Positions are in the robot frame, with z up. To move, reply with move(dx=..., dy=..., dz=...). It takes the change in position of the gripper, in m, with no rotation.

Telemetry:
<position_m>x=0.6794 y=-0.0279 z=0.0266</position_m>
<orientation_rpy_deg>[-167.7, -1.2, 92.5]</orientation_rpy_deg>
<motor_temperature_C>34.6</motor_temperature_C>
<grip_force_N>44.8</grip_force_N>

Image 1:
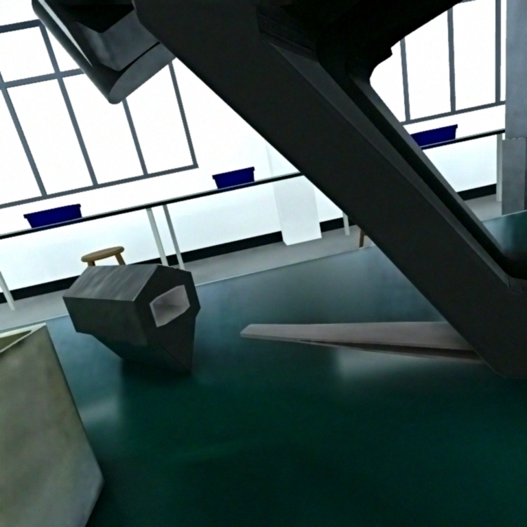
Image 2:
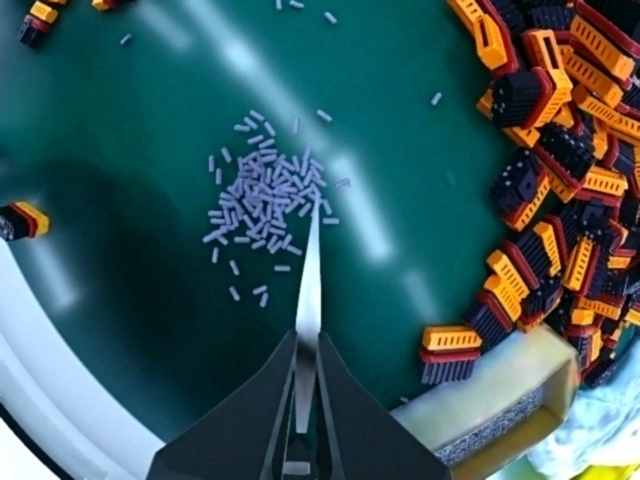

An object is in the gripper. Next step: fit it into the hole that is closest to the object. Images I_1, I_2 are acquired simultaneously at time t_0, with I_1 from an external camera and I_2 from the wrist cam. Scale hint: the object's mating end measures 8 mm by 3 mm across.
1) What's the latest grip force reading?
44.8 N
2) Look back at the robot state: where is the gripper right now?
x=0.6794 y=-0.0279 z=0.0266
